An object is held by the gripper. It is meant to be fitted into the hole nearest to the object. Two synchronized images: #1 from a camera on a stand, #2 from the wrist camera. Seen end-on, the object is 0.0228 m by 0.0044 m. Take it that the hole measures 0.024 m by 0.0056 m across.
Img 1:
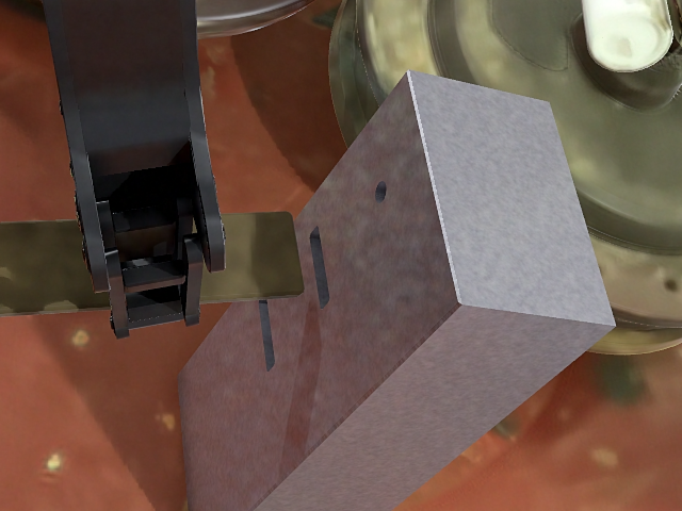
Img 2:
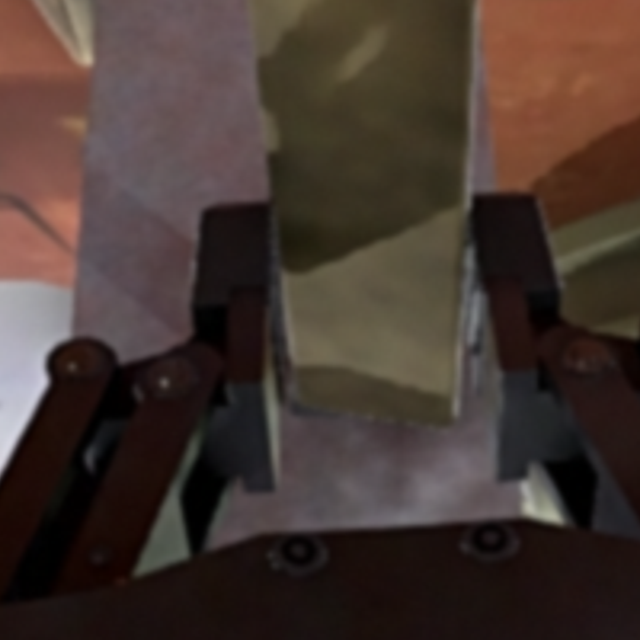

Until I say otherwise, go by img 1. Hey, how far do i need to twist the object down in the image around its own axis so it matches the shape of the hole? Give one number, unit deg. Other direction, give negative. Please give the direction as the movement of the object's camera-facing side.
-14.0
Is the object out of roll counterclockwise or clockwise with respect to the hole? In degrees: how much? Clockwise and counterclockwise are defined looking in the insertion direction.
clockwise, 14.0 degrees
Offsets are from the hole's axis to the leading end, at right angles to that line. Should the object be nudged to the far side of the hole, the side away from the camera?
Yes
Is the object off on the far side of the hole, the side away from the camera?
No
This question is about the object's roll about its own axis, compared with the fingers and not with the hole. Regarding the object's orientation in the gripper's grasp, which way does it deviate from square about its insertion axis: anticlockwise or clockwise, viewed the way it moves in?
Clockwise
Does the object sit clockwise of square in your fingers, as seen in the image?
Yes
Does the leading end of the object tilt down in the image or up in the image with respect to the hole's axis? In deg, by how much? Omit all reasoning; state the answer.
up, 10.8 degrees
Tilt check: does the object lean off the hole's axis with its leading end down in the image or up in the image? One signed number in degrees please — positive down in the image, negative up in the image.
-10.8
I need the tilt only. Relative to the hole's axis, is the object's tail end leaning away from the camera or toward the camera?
away
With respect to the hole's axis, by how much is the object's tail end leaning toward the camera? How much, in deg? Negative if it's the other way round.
-4.3
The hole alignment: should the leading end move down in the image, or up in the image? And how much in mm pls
down, 3 mm
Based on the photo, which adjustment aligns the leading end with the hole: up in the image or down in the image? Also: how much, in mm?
down, 3 mm
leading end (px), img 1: (296, 253)
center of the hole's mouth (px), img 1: (319, 267)
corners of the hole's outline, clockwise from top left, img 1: (317, 224), (330, 300), (320, 311), (309, 235)
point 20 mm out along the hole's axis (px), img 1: (250, 256)
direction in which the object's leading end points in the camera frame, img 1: [0.93, -0.05, 0.37]
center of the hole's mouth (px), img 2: (369, 399)
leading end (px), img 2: (376, 407)
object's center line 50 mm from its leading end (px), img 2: (369, 198)
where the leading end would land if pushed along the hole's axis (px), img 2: (370, 426)
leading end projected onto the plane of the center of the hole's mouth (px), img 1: (326, 258)
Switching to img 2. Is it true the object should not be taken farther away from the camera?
No
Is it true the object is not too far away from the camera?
Yes
